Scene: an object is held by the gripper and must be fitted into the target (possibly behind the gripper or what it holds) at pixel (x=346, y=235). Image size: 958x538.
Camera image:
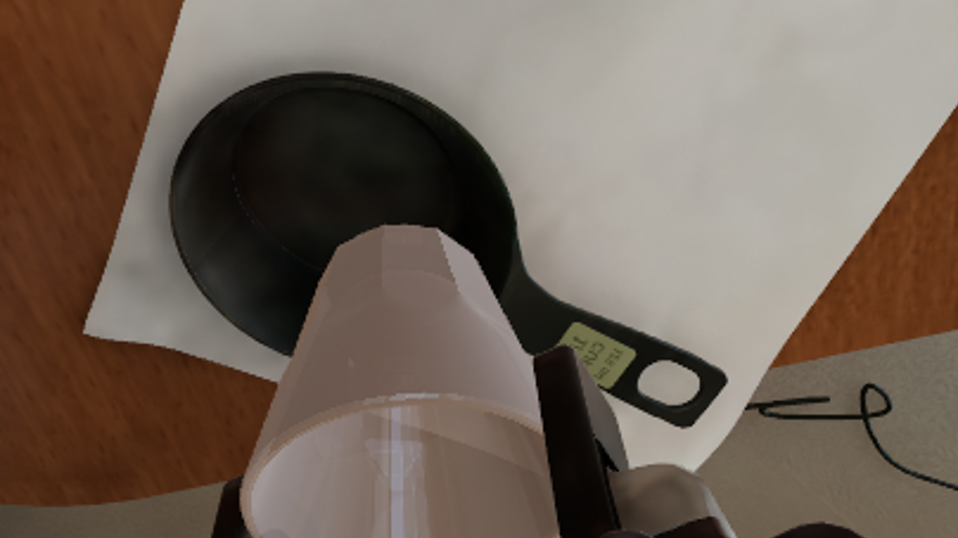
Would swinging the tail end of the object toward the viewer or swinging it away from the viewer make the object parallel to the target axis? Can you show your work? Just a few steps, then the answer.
If it were straight, the object would be seen about 27° from end-on
It's seen about 42° from end-on
Its tail end leans 42 - 27 = 15° away from the viewer, so its leading end points toward the viewer
=> Toward

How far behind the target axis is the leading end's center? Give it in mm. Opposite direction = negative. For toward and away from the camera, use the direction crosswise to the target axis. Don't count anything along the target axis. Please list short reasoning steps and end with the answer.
Leading end at x=400, y=283, target at x=346, y=235
Gap along the axis ≈ 30.7 mm
Pushed straight in, it lands at x=398, y=230
Its miss has a component of 7.4 px toward the viewer
Scale that way ≈ 3.56 px/mm
Offset = 7.4 / 3.56 = 2.1 mm
=> -2.1

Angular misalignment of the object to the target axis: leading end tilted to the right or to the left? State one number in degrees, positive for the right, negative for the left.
-2
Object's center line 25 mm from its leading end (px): x=405, y=367
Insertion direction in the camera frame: [-0.03, -0.44, 0.90]
